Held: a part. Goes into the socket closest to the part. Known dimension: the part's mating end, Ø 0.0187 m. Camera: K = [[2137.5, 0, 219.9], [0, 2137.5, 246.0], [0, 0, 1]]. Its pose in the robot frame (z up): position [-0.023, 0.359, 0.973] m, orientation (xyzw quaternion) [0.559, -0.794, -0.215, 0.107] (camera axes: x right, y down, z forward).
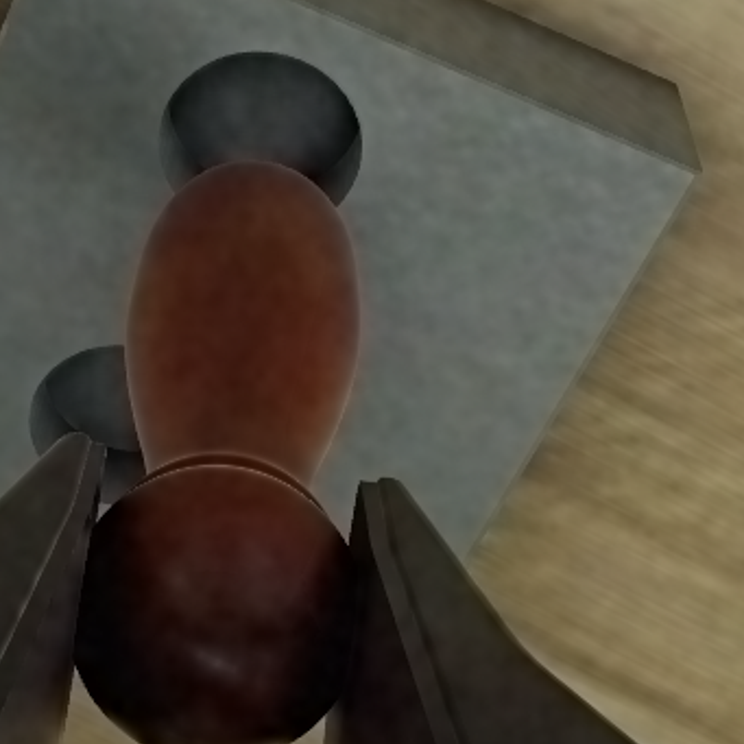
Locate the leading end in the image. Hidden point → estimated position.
(251, 246)
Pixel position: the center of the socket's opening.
(259, 146)
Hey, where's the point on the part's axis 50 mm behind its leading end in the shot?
(225, 505)
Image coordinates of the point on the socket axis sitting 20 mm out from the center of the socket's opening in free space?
(247, 243)
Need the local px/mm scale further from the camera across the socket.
9.5
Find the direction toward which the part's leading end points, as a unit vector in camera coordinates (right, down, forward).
[0.05, -0.34, 0.94]
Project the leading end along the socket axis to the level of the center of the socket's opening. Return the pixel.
(262, 161)
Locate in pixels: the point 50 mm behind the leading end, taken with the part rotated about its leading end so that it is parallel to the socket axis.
(208, 587)
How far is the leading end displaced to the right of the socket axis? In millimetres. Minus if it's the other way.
0
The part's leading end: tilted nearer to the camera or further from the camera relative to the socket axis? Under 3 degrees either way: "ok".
further
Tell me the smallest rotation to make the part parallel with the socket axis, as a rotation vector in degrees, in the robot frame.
[-4, -6, 0]
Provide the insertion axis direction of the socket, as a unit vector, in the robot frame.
[0.00, 0.00, -1.00]
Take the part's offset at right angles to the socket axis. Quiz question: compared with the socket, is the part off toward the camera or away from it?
Away from it
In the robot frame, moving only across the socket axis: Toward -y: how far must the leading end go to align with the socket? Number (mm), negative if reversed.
0
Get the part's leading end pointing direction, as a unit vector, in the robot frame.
[-0.11, 0.07, -0.99]
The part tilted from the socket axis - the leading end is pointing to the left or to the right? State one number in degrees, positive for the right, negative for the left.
-0.4
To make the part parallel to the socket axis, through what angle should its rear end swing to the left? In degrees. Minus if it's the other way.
0.4
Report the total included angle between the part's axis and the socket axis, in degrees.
7.5 degrees
